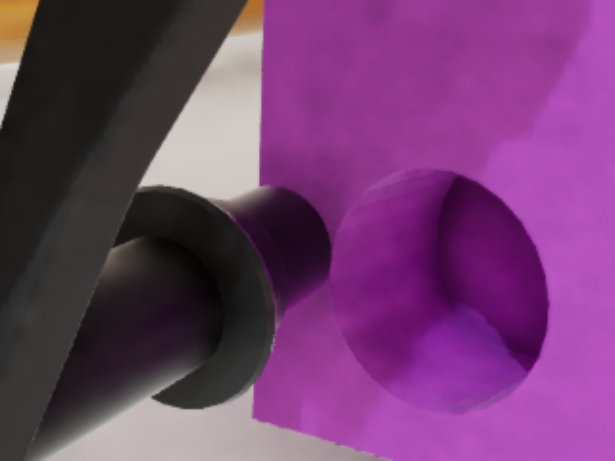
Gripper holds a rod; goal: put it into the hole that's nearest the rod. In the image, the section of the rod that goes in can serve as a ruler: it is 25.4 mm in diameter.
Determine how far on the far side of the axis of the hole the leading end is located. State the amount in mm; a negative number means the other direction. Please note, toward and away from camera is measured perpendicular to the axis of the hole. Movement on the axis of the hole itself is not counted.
11.0
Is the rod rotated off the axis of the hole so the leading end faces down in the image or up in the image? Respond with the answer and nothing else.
up
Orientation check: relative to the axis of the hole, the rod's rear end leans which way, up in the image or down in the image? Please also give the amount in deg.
down, 6 degrees
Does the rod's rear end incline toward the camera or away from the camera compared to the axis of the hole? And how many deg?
toward, 3 degrees
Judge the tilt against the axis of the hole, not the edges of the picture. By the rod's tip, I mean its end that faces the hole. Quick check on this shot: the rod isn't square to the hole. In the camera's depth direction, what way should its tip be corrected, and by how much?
Toward the camera, 3°
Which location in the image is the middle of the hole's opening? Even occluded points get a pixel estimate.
(433, 292)
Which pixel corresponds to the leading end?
(280, 243)
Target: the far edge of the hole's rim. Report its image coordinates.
(338, 325)
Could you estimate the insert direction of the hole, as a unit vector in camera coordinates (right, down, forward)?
[0.56, -0.18, 0.81]
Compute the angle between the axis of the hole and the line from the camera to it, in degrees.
33 degrees
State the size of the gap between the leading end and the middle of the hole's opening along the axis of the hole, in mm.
11.6 mm
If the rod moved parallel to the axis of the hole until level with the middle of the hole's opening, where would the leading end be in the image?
(333, 227)
